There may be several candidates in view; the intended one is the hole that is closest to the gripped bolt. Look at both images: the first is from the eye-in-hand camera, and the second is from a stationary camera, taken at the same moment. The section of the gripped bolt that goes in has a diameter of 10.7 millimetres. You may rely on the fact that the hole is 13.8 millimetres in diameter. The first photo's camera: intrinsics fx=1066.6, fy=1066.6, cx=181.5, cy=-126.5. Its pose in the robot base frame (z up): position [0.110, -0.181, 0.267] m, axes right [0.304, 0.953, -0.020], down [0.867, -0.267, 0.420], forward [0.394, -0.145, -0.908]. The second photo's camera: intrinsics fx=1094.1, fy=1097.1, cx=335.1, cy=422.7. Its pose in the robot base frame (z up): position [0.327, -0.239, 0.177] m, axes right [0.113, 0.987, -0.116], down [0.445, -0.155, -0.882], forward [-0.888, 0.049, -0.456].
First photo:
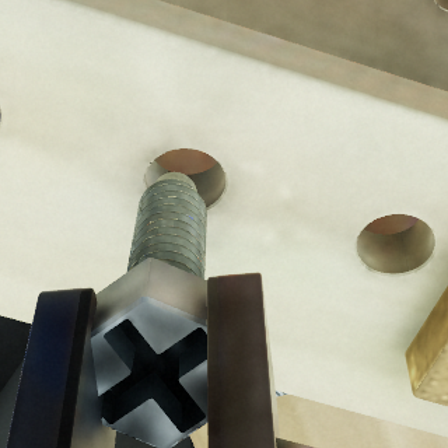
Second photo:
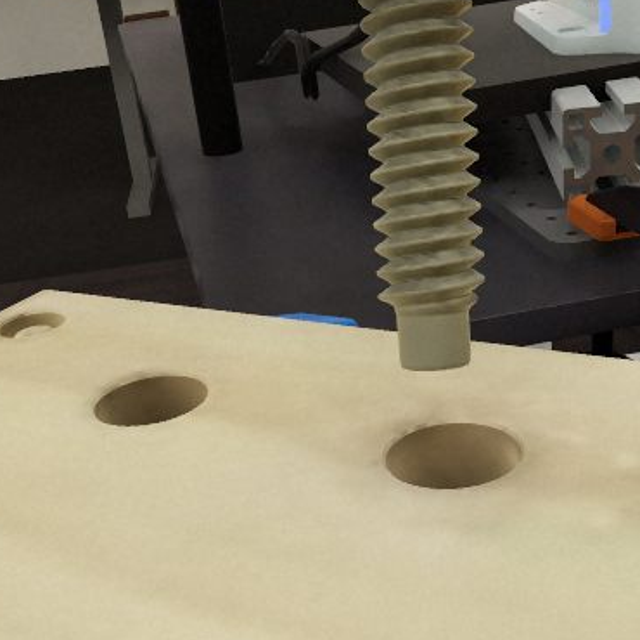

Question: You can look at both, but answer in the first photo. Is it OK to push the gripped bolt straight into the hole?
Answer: No. Swing the gripped bolt's back end 17° farther from the camera, pivoting on its leading end. Move the gripped bolt 2 mm right and 4 mm farther from the camera. Then push it straight in.
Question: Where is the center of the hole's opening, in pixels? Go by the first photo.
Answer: (185, 181)
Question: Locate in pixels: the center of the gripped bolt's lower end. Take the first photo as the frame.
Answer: (174, 191)
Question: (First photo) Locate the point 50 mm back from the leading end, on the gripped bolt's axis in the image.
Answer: (155, 370)
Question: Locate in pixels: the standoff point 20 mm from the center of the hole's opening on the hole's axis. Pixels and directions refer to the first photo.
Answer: (183, 269)
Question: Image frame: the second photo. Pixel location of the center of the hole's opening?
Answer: (452, 452)
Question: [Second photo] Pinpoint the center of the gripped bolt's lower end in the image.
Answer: (435, 367)
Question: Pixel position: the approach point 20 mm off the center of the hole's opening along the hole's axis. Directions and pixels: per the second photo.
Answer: (438, 268)
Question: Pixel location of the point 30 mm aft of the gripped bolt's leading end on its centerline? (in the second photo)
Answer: (418, 66)
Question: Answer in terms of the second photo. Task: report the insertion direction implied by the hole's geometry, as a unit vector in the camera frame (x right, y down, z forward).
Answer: [0.12, 0.88, 0.46]
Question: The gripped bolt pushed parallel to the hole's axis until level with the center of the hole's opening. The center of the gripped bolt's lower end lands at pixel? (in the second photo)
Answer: (440, 431)
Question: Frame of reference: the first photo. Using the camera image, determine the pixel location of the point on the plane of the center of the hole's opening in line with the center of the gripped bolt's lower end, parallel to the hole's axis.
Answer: (175, 161)
